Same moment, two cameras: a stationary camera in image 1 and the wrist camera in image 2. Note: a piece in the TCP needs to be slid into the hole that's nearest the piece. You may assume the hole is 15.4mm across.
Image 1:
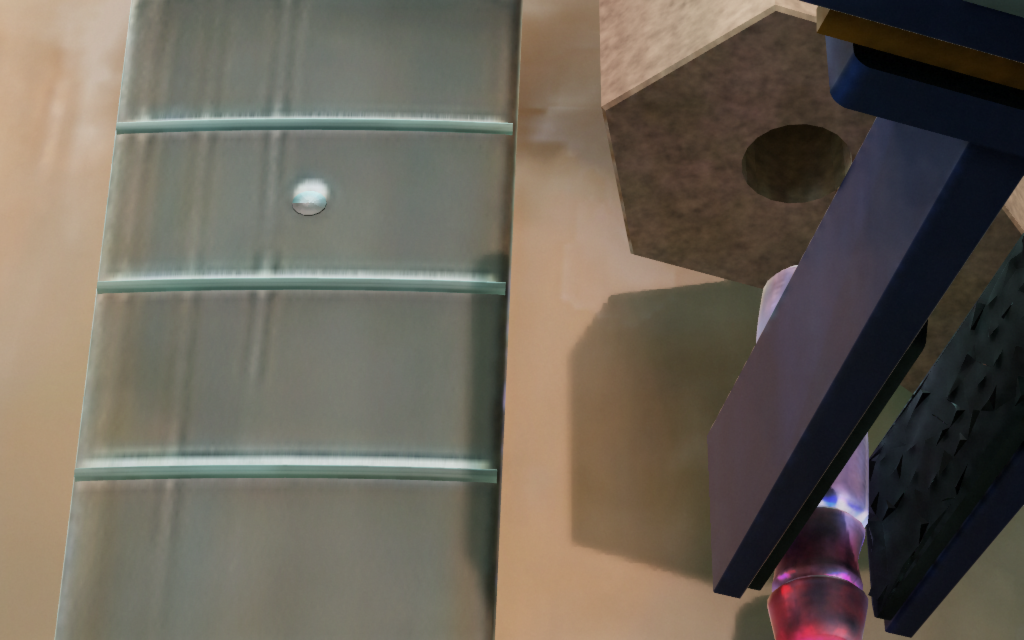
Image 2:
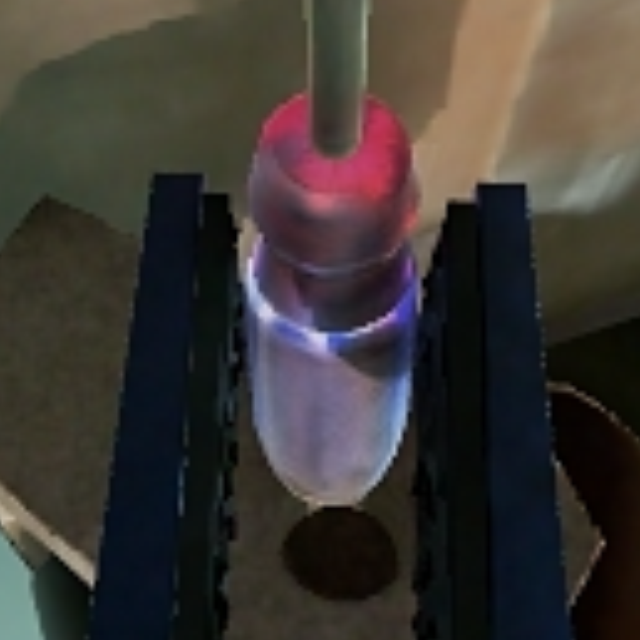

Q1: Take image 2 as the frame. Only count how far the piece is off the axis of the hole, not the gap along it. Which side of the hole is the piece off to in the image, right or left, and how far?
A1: Left, 2.3 mm
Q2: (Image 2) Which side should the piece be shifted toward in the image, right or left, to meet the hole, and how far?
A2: Right, 2.3 mm
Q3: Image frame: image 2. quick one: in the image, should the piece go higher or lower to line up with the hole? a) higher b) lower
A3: b
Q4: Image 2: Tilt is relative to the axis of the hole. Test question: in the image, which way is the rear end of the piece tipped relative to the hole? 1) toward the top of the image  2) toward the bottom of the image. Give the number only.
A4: 1
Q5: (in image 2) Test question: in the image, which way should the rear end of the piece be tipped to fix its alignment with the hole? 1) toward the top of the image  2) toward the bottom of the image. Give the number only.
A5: 2
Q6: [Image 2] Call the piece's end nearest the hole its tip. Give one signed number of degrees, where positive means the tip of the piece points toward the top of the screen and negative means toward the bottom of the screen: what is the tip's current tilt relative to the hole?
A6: -8
